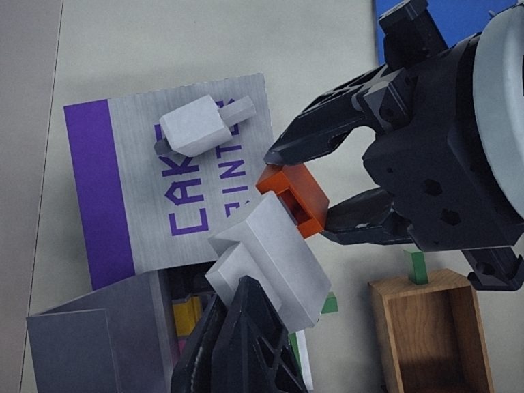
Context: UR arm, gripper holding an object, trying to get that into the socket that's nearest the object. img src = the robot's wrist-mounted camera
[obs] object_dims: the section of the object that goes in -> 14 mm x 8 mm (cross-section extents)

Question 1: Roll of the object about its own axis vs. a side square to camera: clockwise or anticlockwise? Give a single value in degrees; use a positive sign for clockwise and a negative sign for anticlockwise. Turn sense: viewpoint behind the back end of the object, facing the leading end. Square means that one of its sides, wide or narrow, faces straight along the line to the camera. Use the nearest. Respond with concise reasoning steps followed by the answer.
Across its leading end, its midline runs from (275, 198) to (291, 223)
Square to the camera, that would run from (271, 202) to (295, 220)
So it's rolled about 24° clockwise
Answer: 24
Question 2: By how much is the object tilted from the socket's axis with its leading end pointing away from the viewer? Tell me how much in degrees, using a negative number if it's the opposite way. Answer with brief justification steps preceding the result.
If it were straight, the object would be seen about 31° from end-on
It's seen about 31° from end-on
Its back end leans 31 - 31 = 0°
Answer: 0
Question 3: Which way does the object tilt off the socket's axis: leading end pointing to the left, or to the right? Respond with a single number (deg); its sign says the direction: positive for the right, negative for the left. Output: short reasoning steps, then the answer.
Leading end at (283, 211)
50 mm back along its center line: (235, 275)
If it were straight, that would be at (254, 286)
The difference has a component of 21.4 px to the left
At about 3.13 px/mm, that's 21.4 / 3.13 = 6.8 mm
Its back end leans asin(6.8 / 50) = 8° that way, so its leading end points to the right
Answer: 8
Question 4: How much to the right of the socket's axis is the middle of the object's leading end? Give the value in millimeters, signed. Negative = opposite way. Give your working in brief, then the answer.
Leading end at (283, 211), socket at (289, 207)
Gap along the axis ≈ 3.9 mm
Pushed straight in, it lands at (285, 206)
Its miss has a component of 4.3 px to the left
Scale that way ≈ 2.37 px/mm
Offset = 4.3 / 2.37 = 1.8 mm
Answer: -1.8
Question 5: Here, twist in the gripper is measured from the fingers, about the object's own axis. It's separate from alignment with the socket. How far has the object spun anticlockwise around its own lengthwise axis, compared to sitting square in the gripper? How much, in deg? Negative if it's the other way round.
-6
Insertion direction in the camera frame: [0.23, -0.45, 0.86]
